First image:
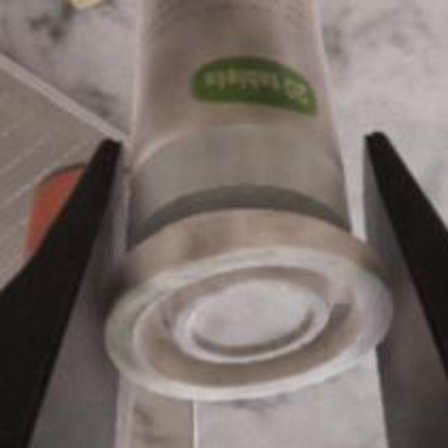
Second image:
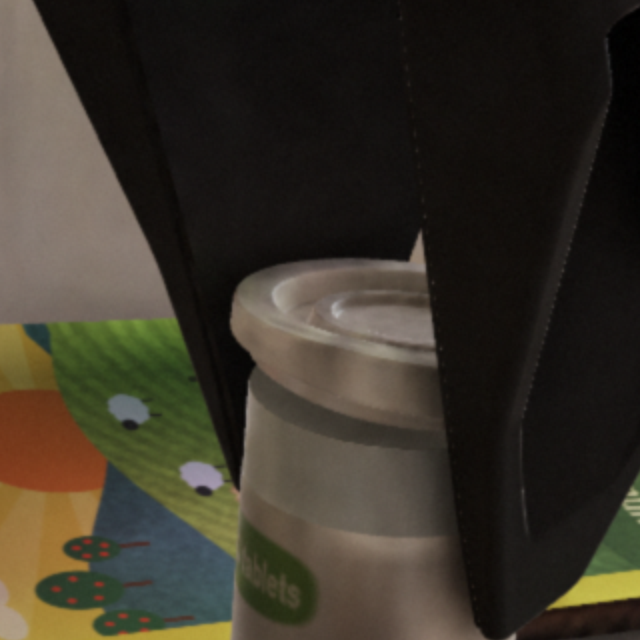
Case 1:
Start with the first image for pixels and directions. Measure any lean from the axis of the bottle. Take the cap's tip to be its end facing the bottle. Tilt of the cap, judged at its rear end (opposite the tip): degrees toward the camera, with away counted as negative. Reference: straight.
-3°
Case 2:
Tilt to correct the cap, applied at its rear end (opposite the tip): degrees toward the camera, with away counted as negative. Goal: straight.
3°
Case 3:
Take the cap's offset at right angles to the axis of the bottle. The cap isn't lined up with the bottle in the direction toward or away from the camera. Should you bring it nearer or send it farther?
Nearer
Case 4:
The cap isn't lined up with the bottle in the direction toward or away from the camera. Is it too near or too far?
Too far
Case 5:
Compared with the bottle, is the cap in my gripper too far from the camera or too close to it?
It's too far from the camera.
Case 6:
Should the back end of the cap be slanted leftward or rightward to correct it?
It should be slanted rightward.
